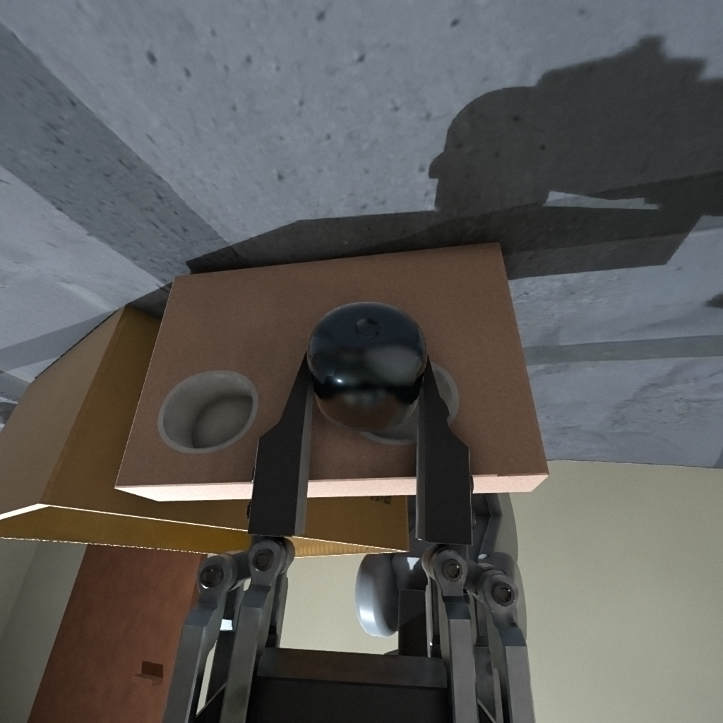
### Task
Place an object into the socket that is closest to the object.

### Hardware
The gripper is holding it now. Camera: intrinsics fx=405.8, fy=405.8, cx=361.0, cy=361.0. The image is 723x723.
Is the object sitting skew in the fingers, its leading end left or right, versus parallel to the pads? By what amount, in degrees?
1° right
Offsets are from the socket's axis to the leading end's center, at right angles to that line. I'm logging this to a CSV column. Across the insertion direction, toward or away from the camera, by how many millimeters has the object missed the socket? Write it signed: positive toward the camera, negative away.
-3
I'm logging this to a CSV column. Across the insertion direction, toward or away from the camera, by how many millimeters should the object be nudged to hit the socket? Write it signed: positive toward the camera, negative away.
3
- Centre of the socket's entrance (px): [401, 398]
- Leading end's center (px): [367, 391]
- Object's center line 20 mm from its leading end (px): [367, 365]
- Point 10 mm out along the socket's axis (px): [399, 387]
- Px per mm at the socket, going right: 2.6
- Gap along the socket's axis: 8 mm
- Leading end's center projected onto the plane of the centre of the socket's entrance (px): [369, 399]
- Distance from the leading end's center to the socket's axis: 12 mm
